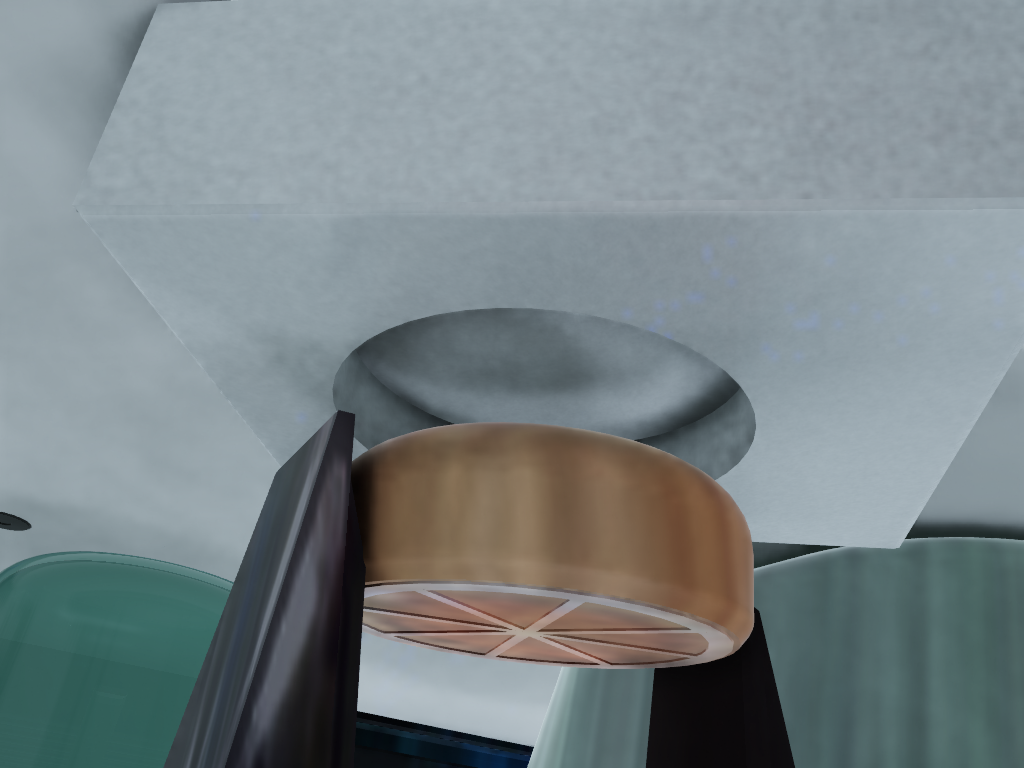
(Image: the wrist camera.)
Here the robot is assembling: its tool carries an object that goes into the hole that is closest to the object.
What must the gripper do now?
Swing the object's back end 5.0° toward the camera, pivoting on its leading end. Shift the object 2.6 mm away from the camera. Then slide it straight in.
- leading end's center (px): (540, 482)
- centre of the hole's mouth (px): (540, 427)
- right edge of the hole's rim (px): (750, 447)
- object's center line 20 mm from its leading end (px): (526, 630)
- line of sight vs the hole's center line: 62.9°
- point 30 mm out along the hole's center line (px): (520, 634)
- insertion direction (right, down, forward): [0.10, -0.86, 0.49]
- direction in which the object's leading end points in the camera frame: [0.10, -0.90, 0.42]
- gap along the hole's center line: 9.7 mm
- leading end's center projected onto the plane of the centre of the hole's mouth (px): (546, 419)
